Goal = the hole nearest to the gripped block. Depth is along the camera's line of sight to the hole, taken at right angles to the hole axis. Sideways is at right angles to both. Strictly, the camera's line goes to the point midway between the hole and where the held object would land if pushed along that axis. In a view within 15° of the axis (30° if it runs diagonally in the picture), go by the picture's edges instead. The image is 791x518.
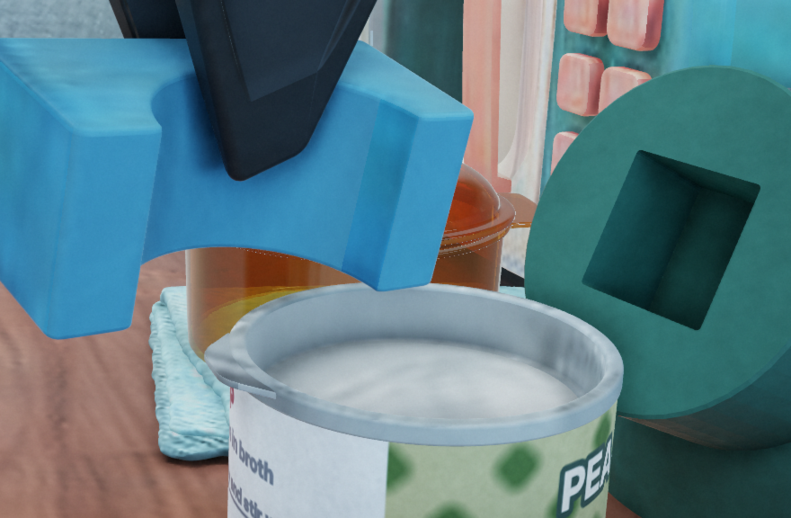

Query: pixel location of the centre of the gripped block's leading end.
(397, 159)

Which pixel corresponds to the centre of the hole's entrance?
(667, 236)

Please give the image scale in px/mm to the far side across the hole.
4.1

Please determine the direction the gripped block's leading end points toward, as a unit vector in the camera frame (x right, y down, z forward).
[0.76, -0.10, 0.65]

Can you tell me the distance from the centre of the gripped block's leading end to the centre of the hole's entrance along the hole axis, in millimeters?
70.6 mm

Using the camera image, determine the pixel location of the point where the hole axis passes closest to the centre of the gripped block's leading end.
(421, 102)

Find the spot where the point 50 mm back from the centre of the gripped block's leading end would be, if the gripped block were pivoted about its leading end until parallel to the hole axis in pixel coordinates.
(135, 31)

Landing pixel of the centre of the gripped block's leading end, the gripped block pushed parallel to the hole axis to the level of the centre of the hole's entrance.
(648, 282)

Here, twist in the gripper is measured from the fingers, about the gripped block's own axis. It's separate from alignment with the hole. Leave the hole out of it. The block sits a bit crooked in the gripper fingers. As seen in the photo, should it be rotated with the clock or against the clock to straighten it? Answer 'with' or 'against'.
against

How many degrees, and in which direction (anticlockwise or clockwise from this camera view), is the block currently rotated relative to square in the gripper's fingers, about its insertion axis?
12°, clockwise

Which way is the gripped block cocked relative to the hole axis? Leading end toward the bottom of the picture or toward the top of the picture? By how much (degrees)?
up, 23°

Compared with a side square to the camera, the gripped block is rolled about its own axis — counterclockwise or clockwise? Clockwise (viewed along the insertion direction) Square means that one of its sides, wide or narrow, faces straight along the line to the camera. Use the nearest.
clockwise

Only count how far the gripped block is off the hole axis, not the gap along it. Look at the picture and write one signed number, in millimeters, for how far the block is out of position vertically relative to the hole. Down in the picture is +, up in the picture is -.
+9.6 mm

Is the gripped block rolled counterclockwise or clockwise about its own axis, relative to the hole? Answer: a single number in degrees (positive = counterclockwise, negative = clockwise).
-12

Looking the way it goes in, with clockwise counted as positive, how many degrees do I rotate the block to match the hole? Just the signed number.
-12

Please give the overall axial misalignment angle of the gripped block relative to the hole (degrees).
23°
